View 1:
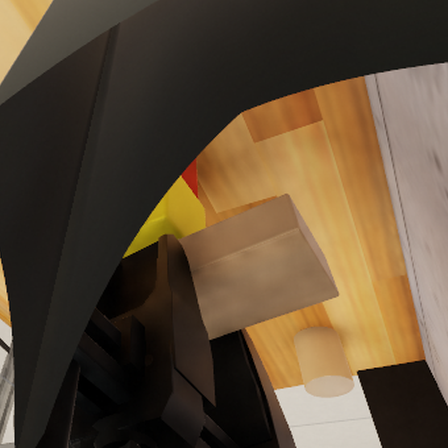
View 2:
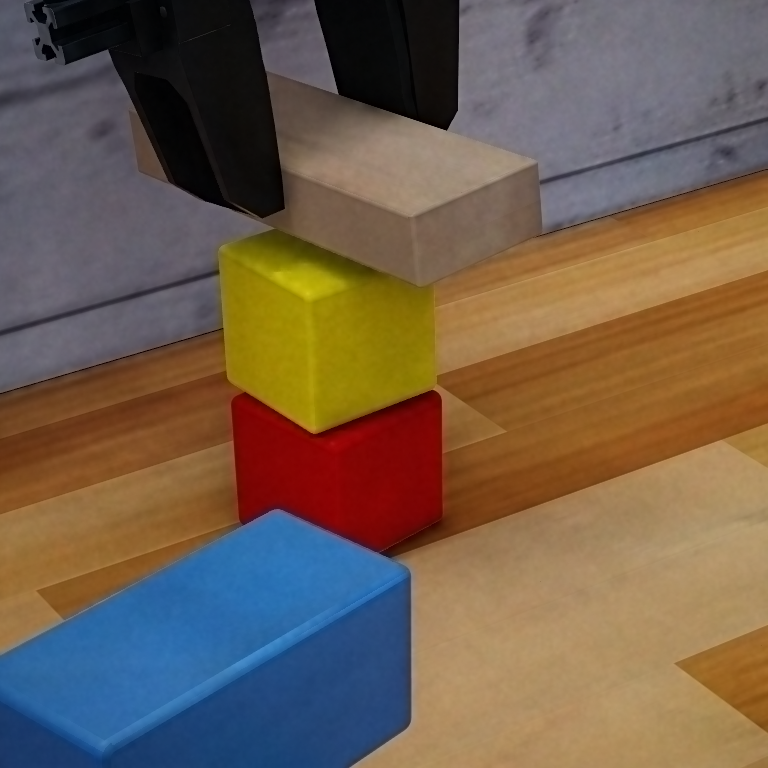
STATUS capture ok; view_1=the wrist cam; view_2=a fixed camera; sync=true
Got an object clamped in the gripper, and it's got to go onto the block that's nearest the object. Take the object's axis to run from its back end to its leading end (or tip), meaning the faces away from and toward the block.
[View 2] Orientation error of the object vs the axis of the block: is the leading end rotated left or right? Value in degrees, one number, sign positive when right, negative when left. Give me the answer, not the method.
+5
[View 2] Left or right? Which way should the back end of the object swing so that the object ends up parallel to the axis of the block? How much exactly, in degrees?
5° right
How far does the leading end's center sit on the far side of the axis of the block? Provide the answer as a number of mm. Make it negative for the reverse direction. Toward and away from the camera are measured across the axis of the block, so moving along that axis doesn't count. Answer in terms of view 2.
+8.6
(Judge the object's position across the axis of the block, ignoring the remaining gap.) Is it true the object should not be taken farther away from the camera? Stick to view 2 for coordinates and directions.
Yes
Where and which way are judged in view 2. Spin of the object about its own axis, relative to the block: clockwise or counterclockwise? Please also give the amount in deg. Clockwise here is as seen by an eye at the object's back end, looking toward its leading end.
1° counterclockwise
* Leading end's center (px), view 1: (174, 278)
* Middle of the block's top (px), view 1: (149, 259)
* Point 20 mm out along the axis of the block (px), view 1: (145, 316)
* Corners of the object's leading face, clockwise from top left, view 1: (38, 297), (287, 191), (325, 256), (89, 343)
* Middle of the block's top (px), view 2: (324, 247)
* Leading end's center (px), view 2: (329, 202)
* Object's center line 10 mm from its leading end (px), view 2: (322, 153)
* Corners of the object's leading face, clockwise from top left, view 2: (137, 173), (254, 127), (545, 233), (420, 291)
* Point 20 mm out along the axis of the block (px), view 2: (319, 147)
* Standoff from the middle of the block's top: 5.6 mm
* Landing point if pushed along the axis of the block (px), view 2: (331, 229)
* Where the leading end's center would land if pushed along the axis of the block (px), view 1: (174, 263)
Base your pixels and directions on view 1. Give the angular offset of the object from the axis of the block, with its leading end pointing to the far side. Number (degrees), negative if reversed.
+5
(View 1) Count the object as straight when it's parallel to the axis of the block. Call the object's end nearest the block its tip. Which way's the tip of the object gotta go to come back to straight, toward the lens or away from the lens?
Toward
